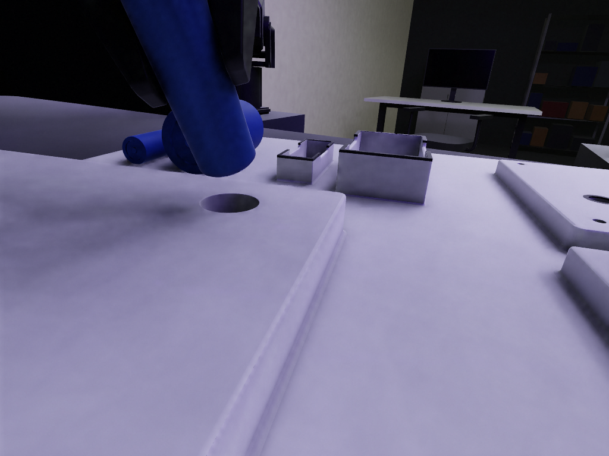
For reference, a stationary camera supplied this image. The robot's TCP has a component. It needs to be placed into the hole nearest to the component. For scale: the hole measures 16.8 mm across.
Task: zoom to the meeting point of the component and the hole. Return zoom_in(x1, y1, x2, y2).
zoom_in(40, 0, 340, 300)
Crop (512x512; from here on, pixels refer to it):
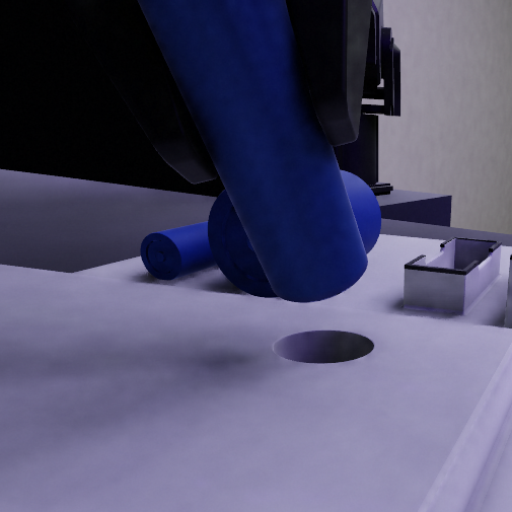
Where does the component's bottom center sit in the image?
(320, 273)
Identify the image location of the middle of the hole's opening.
(324, 345)
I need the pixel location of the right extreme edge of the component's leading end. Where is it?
(368, 261)
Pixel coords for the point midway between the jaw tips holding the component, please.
(280, 151)
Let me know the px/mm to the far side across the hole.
1.9
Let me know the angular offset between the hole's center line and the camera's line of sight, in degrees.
71°
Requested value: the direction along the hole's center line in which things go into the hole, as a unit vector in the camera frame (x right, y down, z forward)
[-0.05, 0.92, 0.40]
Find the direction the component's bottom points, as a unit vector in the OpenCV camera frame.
[0.17, 0.69, 0.71]
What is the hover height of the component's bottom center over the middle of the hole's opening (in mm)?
12.4 mm
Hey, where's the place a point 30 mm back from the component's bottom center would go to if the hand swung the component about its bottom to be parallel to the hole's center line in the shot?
(313, 66)
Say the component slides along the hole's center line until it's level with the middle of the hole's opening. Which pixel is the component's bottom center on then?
(323, 345)
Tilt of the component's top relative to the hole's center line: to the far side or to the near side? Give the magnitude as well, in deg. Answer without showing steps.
near side, 20°
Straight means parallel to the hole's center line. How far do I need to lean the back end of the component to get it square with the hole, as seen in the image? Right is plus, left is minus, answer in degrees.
16°
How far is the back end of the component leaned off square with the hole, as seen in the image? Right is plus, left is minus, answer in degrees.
-16°
